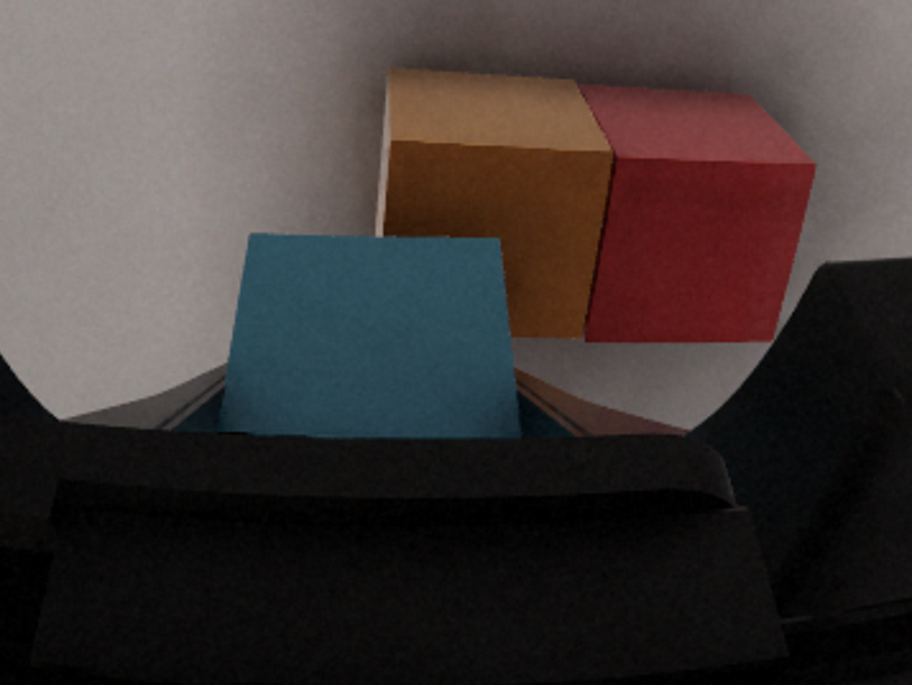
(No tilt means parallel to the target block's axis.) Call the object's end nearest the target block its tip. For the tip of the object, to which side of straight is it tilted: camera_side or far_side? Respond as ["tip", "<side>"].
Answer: ["tip", "camera_side"]

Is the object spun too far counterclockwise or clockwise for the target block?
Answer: Counterclockwise

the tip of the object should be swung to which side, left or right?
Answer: left

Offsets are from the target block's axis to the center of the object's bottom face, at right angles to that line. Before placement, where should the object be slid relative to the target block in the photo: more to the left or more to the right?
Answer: It should be slid more to the right.

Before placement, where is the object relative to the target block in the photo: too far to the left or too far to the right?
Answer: It's too far to the left.

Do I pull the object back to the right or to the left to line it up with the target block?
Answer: right

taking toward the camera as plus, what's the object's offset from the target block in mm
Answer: -3.9 mm

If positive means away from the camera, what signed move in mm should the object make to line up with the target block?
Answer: -3.9 mm
